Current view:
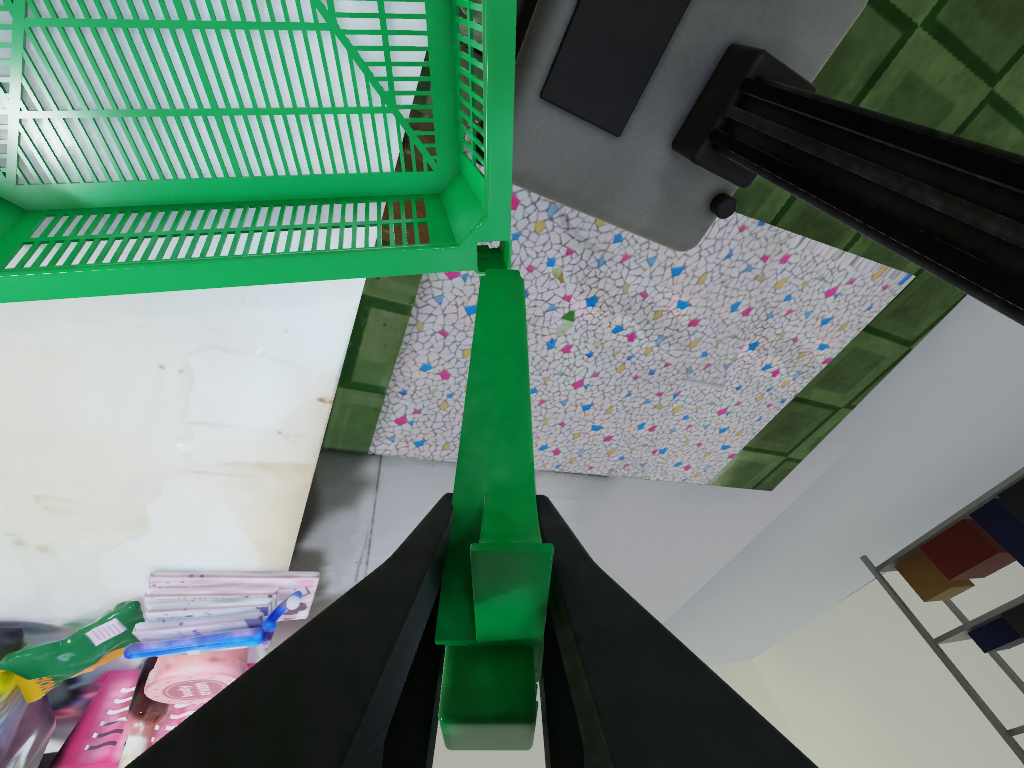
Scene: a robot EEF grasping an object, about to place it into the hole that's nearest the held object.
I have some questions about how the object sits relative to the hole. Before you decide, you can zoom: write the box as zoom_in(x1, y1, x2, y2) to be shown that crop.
zoom_in(420, 240, 580, 400)
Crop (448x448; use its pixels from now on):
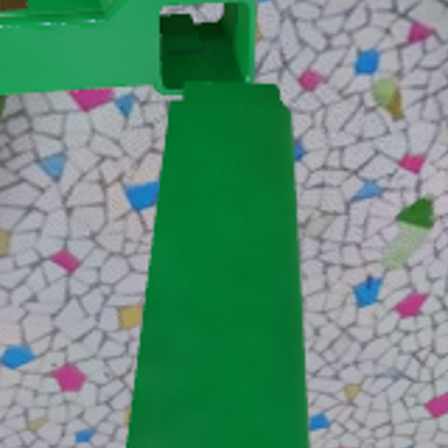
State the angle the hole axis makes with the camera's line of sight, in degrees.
28°
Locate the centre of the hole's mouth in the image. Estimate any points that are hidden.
[204, 46]
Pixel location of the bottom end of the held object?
[232, 126]
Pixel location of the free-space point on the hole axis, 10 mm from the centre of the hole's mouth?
[213, 72]
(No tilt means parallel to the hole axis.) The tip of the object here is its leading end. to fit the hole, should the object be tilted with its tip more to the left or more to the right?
left
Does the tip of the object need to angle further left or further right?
Further left
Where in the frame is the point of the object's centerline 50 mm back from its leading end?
[227, 287]
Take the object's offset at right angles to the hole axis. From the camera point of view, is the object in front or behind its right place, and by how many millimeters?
Behind, 0.8 mm
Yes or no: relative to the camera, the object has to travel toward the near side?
Yes
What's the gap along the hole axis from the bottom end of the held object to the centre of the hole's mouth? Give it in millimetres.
27.4 mm
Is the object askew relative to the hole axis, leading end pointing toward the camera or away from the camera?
Away
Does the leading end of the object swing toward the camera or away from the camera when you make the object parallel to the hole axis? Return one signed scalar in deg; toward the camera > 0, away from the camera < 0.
8
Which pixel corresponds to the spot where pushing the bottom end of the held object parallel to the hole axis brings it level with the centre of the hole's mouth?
[205, 50]
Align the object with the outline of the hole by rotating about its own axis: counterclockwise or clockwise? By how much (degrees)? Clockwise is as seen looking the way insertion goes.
0°
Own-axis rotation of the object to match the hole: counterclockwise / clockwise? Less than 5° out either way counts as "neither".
neither
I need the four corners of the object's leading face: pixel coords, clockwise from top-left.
[184, 81], [280, 82], [278, 169], [186, 168]
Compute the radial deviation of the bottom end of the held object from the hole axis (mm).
0.8 mm
